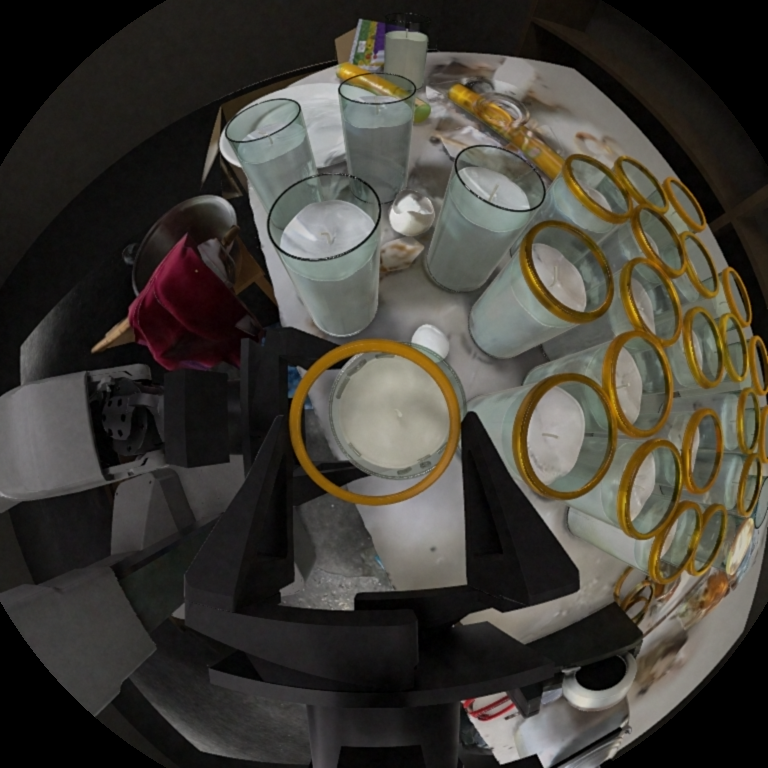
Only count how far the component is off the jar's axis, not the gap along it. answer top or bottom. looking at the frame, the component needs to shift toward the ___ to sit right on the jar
top

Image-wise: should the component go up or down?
Up

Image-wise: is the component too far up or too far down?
Too far down

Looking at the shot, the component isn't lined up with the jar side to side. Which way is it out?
Left

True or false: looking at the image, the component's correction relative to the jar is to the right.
True

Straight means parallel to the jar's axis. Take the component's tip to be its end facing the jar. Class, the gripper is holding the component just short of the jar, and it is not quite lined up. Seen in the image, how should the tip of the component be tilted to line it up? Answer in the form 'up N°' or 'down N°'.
down 13°
